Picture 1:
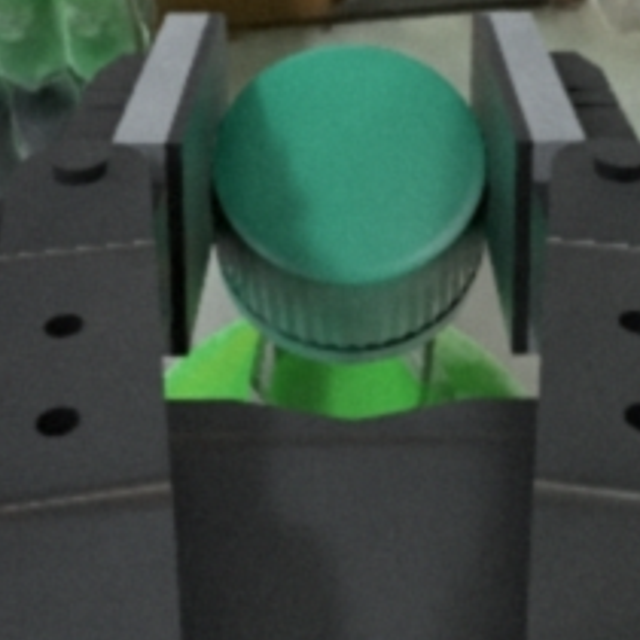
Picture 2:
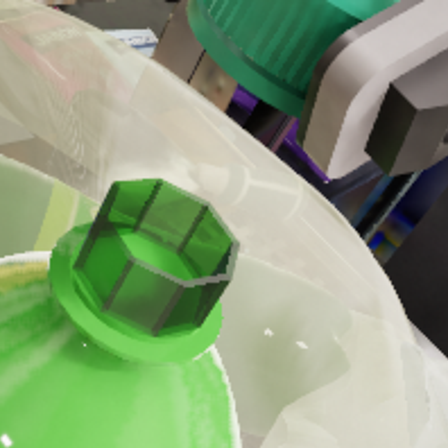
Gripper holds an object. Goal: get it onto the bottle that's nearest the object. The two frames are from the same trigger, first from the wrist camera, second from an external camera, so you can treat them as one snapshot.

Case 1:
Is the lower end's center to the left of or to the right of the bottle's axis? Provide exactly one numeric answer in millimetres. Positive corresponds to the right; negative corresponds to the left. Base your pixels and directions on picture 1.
0.4
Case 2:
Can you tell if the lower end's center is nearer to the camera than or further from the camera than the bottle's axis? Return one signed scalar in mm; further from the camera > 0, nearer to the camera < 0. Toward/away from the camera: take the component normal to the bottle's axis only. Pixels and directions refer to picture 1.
-3.0
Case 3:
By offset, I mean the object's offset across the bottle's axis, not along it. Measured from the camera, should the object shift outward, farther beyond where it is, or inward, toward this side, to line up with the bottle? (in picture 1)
Outward
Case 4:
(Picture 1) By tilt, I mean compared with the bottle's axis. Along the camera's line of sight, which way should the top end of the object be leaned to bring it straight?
Away from the camera
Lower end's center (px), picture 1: [349, 230]
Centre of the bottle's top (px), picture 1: [343, 358]
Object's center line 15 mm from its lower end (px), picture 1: [349, 157]
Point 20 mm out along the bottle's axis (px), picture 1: [345, 278]
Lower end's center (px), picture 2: [282, 56]
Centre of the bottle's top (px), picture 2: [172, 229]
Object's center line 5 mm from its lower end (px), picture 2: [300, 28]
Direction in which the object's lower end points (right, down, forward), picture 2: [-0.47, 0.63, 0.62]
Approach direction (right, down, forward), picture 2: [-0.43, 0.63, 0.65]
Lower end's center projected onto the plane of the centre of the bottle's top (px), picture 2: [183, 225]
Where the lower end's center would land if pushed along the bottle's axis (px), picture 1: [345, 380]
